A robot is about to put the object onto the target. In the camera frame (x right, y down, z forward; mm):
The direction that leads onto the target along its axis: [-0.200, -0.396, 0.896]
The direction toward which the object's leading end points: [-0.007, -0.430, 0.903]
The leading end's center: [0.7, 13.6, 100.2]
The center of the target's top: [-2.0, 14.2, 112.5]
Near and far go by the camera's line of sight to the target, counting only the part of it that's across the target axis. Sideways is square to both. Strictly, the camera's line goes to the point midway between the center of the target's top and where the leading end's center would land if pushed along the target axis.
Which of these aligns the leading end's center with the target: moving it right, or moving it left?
Left
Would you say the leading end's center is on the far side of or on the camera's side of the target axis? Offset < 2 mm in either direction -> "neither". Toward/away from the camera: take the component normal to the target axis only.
Camera's side
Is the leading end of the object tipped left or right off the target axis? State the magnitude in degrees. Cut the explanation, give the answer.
11.1° right
